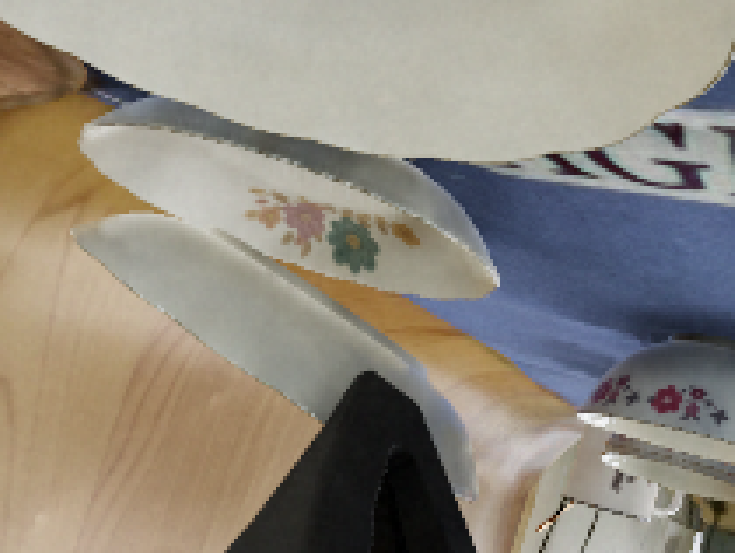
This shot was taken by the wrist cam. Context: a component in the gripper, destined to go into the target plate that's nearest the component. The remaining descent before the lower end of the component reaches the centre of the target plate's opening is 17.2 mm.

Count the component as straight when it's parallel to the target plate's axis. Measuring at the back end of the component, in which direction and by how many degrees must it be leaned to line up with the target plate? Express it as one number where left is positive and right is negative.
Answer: -15°
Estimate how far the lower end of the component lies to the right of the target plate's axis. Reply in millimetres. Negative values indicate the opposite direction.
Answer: 14.3
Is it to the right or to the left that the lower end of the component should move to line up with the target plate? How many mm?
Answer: left, 14.3 mm
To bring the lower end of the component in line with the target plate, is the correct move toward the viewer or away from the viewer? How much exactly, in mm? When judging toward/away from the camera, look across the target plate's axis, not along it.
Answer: Unclear from this view: probably between 5.0 mm away and 24.0 mm away. A closer look or another angle would help.
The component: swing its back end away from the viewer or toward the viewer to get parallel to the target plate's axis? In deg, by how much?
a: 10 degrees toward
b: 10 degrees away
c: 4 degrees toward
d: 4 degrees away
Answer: c
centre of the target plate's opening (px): (283,223)
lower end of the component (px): (318,299)
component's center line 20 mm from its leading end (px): (271,369)
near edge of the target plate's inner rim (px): (293,163)
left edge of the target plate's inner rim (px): (89,154)
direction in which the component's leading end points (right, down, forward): [0.54, -0.82, 0.15]
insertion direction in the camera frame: [0.31, -0.93, 0.20]
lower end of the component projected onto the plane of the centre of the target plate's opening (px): (341,232)
